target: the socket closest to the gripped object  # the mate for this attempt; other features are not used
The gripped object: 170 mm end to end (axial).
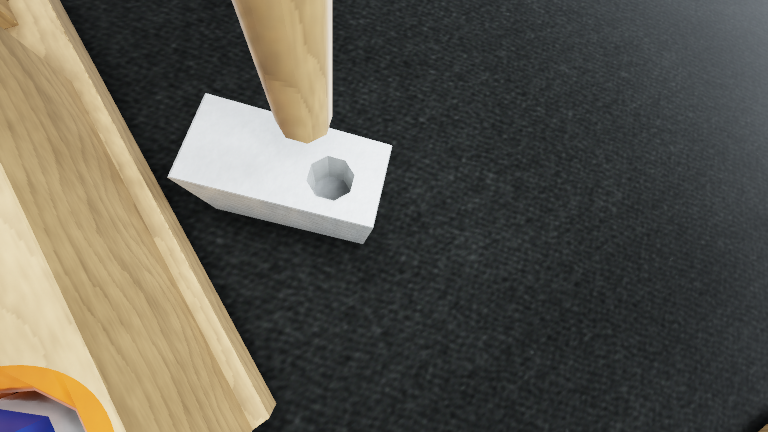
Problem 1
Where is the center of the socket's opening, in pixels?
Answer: (330, 177)
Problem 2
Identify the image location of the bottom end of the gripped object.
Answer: (304, 119)
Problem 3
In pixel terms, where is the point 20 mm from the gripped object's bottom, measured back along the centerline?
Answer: (289, 36)
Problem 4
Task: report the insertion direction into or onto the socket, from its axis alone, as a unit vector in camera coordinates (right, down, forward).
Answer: [-0.16, 0.23, 0.96]
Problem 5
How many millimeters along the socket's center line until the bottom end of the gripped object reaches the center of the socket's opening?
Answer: 27 mm
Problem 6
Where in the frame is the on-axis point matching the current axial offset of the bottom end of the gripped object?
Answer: (328, 128)
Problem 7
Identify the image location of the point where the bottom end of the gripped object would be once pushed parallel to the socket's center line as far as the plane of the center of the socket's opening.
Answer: (314, 171)
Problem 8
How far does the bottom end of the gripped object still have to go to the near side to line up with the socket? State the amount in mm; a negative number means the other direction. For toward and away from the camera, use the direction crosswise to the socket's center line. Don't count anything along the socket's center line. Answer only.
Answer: +2
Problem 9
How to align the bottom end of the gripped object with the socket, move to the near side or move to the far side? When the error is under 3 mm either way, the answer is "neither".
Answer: neither
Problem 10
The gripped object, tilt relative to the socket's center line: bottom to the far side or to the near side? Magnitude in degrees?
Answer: far side, 1°
